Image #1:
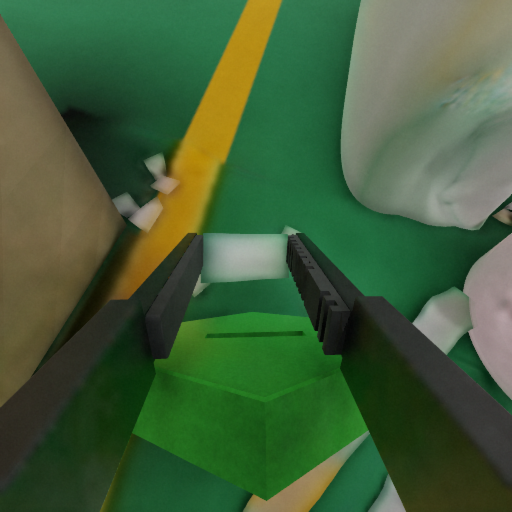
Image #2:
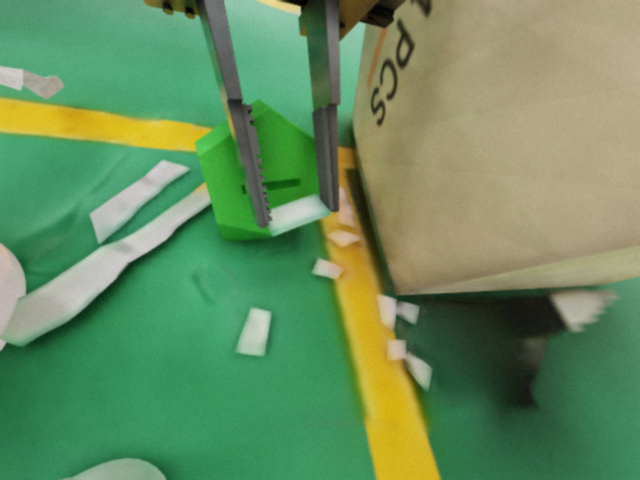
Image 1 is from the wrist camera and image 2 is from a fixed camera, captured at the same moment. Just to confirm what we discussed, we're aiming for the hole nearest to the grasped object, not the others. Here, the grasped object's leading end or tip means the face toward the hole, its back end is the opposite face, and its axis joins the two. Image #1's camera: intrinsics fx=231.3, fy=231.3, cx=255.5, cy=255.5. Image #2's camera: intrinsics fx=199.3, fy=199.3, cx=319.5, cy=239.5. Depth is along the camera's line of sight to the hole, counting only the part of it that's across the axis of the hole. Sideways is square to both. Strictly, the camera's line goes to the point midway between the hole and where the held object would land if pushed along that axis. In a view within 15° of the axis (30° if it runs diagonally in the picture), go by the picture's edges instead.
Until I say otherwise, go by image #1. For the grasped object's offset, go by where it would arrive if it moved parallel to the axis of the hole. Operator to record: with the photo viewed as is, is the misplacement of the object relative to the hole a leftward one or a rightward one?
Leftward
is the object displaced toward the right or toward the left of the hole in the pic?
toward the left
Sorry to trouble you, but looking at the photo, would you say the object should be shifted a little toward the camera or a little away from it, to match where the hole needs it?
toward
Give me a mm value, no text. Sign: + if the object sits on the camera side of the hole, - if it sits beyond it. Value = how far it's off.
-1.9
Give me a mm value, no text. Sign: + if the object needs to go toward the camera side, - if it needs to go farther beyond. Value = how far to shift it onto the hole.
1.9
